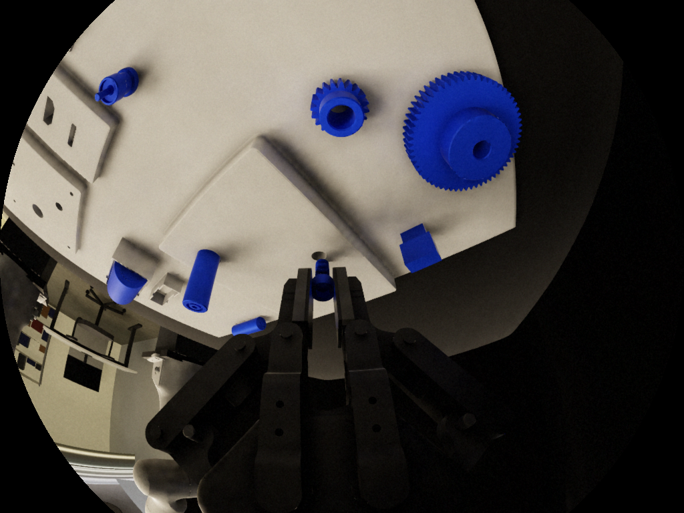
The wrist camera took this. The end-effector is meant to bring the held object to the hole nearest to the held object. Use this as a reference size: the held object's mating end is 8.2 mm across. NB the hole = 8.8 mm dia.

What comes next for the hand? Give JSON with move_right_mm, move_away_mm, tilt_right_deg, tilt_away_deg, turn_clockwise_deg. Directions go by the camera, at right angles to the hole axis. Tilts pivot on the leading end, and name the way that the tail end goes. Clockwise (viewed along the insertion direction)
{"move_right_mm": -1.9, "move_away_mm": -3.3, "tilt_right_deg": 0, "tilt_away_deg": 23, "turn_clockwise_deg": 0}
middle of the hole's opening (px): (319, 256)
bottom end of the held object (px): (322, 264)
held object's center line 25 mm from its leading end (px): (322, 288)
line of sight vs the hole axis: 52°
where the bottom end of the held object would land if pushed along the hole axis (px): (322, 259)
